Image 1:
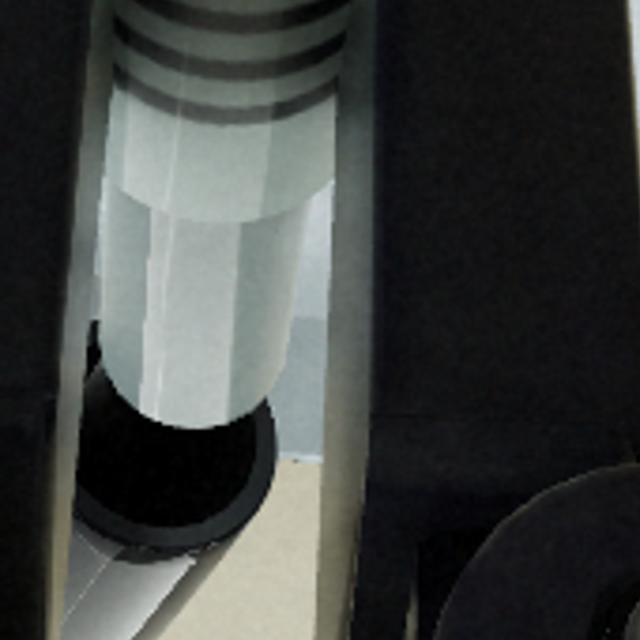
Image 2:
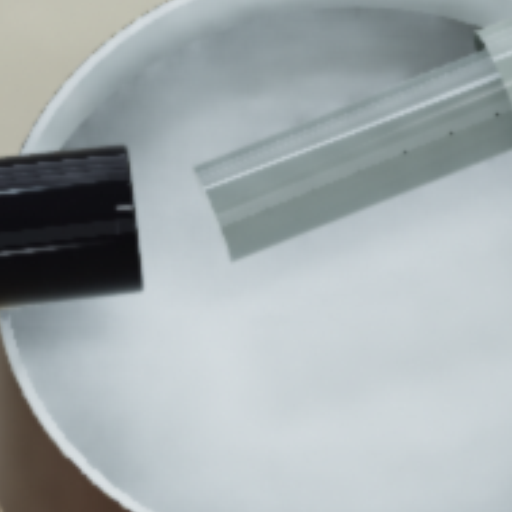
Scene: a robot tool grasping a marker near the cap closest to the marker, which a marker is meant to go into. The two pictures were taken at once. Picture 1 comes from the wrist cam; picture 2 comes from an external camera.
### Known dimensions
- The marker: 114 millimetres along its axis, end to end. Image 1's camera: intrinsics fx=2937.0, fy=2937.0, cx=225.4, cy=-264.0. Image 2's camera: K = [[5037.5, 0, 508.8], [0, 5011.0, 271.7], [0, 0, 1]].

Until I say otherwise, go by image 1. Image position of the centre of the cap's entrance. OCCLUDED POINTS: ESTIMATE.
(156, 426)

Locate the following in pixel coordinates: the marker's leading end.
(193, 338)

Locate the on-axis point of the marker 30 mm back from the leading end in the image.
(222, 42)

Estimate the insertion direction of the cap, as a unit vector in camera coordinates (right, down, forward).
[-0.30, 0.59, 0.75]

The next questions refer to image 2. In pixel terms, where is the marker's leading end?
(212, 215)

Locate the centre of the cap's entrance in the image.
(136, 218)

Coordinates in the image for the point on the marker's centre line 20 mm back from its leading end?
(428, 128)

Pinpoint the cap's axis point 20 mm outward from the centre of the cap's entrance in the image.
(369, 191)

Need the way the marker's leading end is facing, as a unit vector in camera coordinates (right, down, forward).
[-0.92, 0.38, -0.10]

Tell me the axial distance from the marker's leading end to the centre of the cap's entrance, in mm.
6.5 mm

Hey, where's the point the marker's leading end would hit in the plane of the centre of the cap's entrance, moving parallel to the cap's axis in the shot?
(136, 224)

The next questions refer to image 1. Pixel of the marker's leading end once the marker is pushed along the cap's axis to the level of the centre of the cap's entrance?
(154, 395)

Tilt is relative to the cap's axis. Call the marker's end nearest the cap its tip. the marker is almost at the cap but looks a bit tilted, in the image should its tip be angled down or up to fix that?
its tip should be angled down.

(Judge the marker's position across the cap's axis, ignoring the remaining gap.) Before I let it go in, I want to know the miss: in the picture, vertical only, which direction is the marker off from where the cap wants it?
Up

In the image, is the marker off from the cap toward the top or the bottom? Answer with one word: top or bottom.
top

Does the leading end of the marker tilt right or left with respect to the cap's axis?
right

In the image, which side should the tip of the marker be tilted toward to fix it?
Left
